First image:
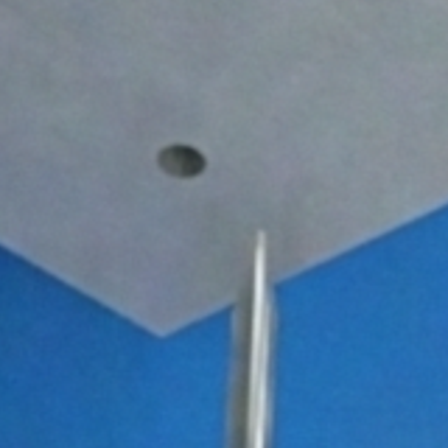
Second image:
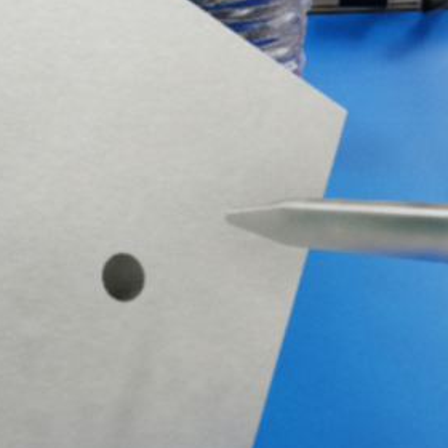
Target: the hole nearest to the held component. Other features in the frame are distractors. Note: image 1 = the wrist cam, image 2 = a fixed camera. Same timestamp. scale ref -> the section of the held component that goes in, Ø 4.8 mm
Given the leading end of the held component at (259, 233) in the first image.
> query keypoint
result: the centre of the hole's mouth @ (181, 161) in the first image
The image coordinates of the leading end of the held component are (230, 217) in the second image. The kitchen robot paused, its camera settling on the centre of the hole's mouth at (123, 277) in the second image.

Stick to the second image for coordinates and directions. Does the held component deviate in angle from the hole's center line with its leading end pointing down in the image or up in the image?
up

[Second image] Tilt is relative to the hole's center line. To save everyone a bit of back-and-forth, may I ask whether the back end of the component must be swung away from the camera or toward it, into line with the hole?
Toward

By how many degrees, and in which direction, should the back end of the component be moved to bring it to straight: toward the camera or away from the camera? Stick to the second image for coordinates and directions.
2°, toward the camera

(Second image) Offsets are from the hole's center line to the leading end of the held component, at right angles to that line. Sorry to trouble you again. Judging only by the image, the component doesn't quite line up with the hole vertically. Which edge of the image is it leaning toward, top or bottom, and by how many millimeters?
Top, 4.1 mm

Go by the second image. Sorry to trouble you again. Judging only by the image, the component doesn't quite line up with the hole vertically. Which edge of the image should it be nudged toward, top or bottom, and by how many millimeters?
Bottom, 4.1 mm

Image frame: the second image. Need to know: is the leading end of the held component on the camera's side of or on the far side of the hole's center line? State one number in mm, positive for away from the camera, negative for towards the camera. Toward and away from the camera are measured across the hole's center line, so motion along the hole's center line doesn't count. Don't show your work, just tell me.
+8.4
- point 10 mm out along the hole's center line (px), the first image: (176, 239)
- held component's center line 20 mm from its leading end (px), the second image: (391, 229)
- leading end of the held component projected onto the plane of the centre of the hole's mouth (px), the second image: (175, 230)
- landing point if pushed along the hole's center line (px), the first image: (262, 153)
